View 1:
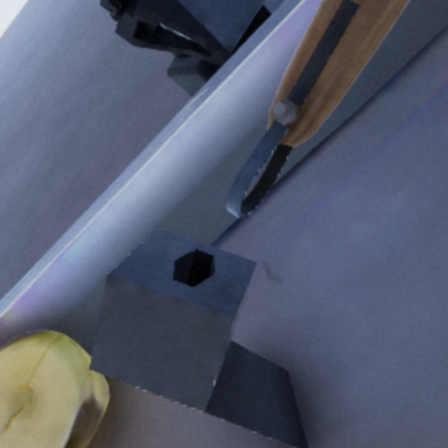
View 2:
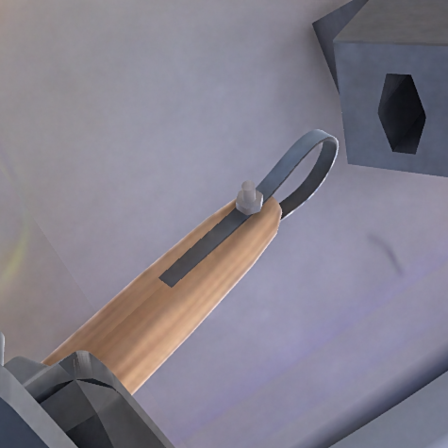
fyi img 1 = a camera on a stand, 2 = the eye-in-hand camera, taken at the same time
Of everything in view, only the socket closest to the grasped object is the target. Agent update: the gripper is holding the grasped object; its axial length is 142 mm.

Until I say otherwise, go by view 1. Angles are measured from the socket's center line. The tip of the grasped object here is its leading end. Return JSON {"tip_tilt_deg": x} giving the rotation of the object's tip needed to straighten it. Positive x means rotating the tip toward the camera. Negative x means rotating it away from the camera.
{"tip_tilt_deg": -5}
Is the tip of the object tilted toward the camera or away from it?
toward
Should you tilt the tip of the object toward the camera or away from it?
away
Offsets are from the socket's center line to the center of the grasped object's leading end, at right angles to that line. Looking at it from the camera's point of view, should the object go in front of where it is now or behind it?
behind
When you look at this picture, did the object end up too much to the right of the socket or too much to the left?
right
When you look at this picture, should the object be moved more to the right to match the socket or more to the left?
left
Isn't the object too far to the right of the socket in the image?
Yes
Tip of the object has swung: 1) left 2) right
1
